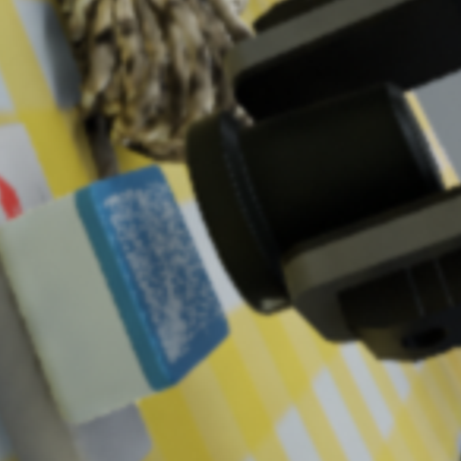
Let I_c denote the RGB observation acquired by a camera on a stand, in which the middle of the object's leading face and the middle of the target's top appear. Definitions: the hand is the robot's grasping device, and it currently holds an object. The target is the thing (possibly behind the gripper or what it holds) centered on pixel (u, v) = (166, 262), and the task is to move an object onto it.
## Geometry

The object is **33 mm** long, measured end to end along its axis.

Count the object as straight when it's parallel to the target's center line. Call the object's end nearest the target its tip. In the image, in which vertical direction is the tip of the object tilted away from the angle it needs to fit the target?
Up
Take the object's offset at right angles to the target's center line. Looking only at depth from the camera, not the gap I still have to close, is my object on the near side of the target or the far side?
It's on the near side.
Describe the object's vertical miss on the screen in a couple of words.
Too far up
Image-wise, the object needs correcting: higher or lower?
Lower
